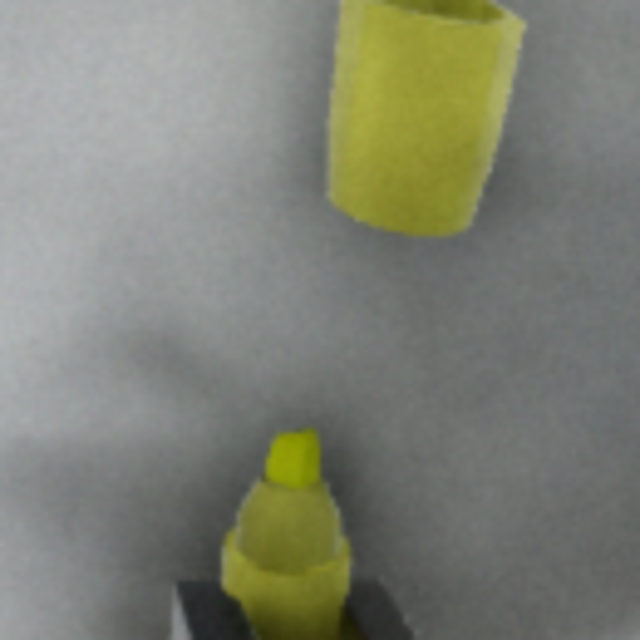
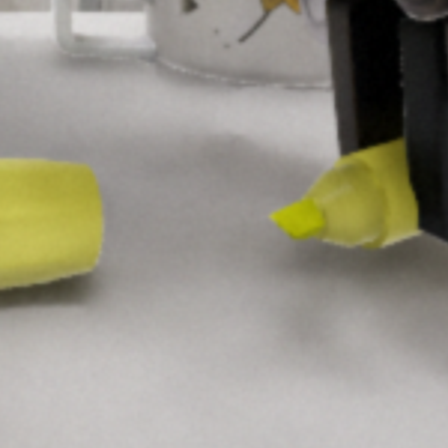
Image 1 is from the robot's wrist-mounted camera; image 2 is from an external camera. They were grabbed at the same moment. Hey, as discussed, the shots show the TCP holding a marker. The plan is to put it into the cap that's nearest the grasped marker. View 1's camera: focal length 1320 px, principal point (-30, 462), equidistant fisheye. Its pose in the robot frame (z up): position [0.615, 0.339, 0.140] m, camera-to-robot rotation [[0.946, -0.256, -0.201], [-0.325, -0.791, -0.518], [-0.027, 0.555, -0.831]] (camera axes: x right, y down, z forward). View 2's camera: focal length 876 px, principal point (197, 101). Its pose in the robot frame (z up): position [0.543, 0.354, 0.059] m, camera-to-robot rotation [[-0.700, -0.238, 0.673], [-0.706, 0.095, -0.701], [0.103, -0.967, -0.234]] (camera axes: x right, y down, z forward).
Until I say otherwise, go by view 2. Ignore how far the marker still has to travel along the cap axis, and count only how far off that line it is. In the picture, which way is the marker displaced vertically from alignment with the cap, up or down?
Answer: Down

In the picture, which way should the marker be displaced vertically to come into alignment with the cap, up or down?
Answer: Up

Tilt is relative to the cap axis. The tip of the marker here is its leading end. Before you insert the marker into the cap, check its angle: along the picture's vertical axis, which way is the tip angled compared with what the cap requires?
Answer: Down

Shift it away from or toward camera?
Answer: Away
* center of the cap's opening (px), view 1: (399, 206)
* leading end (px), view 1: (299, 425)
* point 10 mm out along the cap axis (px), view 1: (383, 288)
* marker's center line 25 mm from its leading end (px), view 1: (286, 610)
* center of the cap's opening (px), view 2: (86, 217)
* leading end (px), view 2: (275, 225)
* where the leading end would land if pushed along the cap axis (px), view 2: (99, 238)
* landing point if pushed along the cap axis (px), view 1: (340, 199)

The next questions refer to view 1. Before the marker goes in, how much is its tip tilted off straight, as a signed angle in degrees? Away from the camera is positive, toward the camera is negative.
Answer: +9°

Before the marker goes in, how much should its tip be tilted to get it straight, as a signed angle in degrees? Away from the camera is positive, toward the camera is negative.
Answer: -9°
